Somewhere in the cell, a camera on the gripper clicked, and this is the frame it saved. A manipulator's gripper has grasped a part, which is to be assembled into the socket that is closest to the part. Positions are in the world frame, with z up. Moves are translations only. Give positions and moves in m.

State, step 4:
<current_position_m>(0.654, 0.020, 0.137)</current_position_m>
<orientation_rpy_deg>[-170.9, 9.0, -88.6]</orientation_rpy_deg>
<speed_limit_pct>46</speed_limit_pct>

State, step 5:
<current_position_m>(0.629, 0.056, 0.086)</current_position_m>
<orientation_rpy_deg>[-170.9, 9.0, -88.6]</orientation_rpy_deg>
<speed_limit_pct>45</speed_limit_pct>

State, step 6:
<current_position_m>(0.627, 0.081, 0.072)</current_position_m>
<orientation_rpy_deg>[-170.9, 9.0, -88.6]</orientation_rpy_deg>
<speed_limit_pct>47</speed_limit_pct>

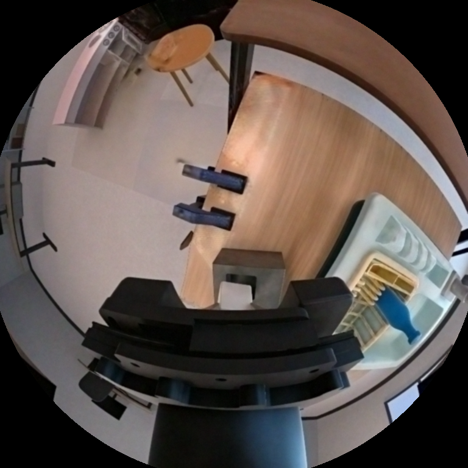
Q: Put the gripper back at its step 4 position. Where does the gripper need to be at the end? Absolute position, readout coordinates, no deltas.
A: (0.654, 0.020, 0.137)
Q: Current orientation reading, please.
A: [-170.9, 9.0, -88.6]
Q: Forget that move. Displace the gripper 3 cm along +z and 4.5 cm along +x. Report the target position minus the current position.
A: (0.045, 0.000, 0.030)
